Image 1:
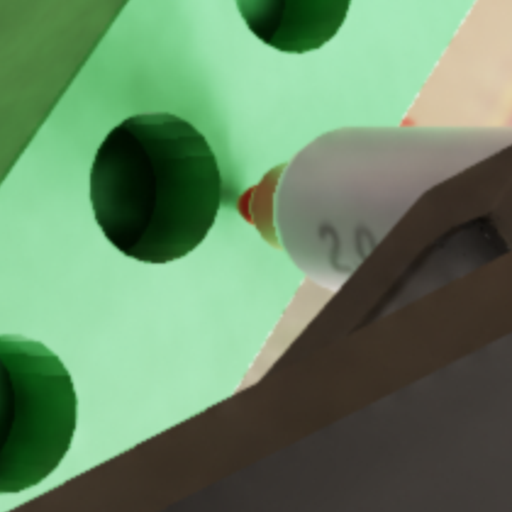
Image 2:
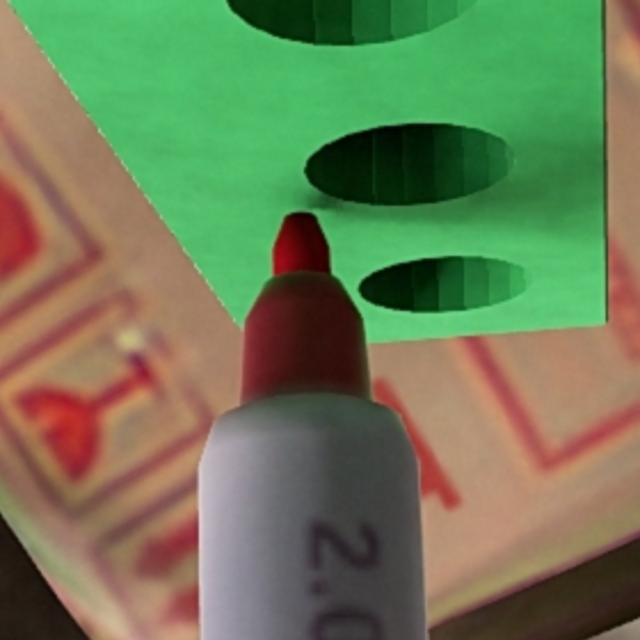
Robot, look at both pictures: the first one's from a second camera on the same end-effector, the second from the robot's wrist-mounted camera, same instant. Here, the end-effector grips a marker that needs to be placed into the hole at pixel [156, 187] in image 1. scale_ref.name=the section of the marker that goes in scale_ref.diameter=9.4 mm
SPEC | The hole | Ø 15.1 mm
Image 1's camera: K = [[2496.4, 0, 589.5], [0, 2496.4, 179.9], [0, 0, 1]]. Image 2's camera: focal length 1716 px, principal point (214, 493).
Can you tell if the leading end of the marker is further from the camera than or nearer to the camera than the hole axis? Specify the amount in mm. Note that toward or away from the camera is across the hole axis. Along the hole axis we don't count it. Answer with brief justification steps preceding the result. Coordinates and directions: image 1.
Image 1: leading end at (244, 204), hole at (156, 187)
Image 2: leading end at (299, 212), hole at (409, 166)
Let g be the gap along the axis, d the offset away from image 1's camera, and s the offset downward in image 1
s ≈ 2.0 mm
In image 1 it looks 8.8 mm out along the axis: 0.52 g + 0.85 d - 0.01 s = 8.8
In image 2 it looks 2.9 mm out along the axis: 0.92 g + 0.27 d - 0.27 s = 2.9
Solving: g = 0.8 mm, d = 9.9 mm
=> 9.9 mm further
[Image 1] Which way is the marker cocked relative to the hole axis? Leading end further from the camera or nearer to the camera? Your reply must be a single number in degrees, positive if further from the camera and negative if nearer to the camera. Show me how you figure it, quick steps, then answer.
Leading end at (244, 204)
20 mm back along its center line: (351, 209)
If it were straight, that would be at (360, 201)
The difference has a component of 9.0 px nearer to the camera
At about 8.45 px/mm, that's 9.0 / 8.45 = 1.1 mm
Its rear end leans asin(1.1 / 20) = 3° that way, so its leading end points further from the camera
=> 3
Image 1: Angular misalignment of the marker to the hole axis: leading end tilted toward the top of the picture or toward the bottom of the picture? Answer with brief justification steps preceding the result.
Leading end at (244, 204)
20 mm back along its center line: (351, 209)
If it were straight, that would be at (360, 201)
The difference has a component of 7.8 px toward the bottom of the picture
At about 10.41 px/mm, that's 7.8 / 10.41 = 0.7 mm
Its rear end leans asin(0.7 / 20) = 2° that way, so its leading end points toward the top of the picture
=> Up
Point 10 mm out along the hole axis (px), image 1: (211, 185)
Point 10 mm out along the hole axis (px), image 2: (414, 298)
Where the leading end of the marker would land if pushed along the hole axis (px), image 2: (299, 201)
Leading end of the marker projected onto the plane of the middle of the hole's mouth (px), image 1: (239, 204)
